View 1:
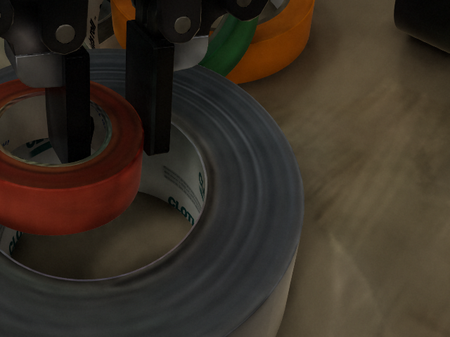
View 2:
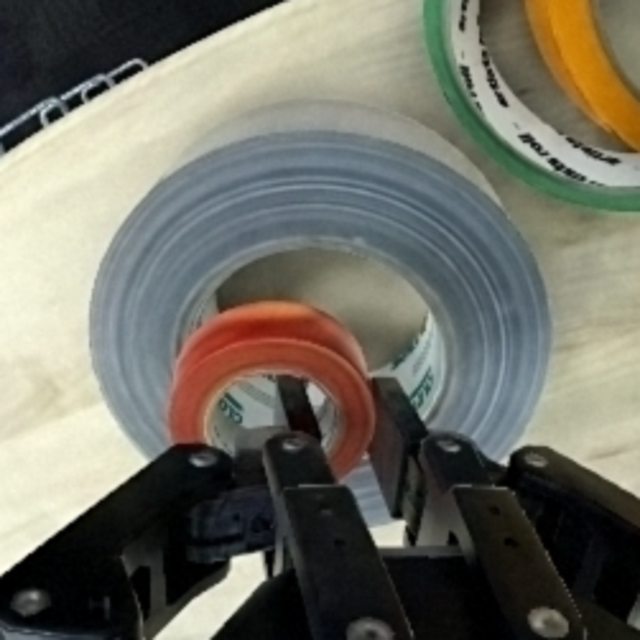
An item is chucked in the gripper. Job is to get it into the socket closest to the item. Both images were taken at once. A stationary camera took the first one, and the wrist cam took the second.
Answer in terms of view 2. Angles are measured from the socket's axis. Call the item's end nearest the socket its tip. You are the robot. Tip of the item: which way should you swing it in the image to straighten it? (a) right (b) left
a
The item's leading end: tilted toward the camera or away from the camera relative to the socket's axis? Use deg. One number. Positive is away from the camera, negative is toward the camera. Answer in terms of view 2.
3
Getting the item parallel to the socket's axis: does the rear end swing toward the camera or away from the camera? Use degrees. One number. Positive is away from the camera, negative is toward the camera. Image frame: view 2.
3
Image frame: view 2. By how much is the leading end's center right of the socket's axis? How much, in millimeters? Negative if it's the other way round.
-12
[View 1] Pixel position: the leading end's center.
(54, 171)
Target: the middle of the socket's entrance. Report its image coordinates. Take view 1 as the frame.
(93, 181)
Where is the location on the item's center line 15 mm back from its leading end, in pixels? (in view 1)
(54, 135)
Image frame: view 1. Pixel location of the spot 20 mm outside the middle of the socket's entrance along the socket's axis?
(87, 139)
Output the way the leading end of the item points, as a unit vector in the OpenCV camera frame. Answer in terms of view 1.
[-0.17, 0.72, 0.67]
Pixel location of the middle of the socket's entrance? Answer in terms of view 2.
(315, 368)
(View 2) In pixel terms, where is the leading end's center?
(270, 386)
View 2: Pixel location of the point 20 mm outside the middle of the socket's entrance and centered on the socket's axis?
(311, 410)
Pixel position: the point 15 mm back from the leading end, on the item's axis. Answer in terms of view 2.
(273, 418)
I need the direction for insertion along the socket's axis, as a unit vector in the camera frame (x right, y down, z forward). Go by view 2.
[0.13, -0.64, 0.75]
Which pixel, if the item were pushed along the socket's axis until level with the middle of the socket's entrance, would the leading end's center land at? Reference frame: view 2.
(274, 365)
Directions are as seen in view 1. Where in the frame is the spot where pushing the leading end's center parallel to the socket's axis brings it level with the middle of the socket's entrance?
(59, 193)
